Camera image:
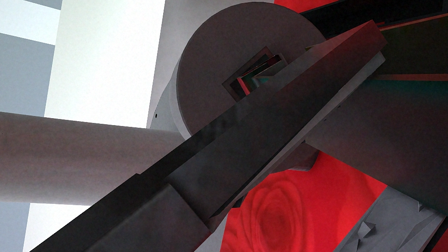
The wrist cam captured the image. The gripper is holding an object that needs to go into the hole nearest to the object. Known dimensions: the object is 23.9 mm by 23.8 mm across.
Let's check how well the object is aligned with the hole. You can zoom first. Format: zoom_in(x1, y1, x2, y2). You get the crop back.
zoom_in(210, 30, 330, 150)
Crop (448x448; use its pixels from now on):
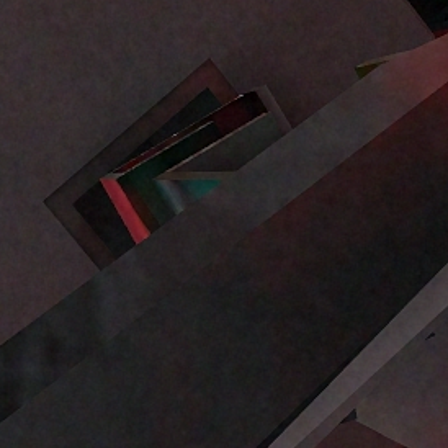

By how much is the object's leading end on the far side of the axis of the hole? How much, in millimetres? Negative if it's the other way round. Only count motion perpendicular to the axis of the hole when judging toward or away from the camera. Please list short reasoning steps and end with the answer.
Leading end at (220, 211), hole at (198, 216)
Gap along the axis ≈ 4.4 mm
Pushed straight in, it lands at (209, 214)
Its miss has a component of 11.3 px further from the camera
Scale that way ≈ 7.0 px/mm
Offset = 11.3 / 7.0 = 1.6 mm
=> 1.6

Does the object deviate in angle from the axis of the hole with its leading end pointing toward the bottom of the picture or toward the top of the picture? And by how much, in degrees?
Up, 5 degrees

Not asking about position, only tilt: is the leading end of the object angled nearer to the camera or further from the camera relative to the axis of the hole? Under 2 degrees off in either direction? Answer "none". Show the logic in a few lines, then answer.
If it were straight, the object would be seen about 20° from end-on
It's seen about 14° from end-on
Its tail end leans 20 - 14 = 6° nearer to the camera, so its leading end points further from the camera
=> Further

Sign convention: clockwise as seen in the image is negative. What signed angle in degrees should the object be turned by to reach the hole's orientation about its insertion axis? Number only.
10

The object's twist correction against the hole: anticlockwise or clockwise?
The twist correction is anticlockwise.

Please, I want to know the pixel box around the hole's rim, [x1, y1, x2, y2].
[71, 86, 320, 346]

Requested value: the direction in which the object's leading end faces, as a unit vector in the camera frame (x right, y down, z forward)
[-0.12, -0.13, 0.98]
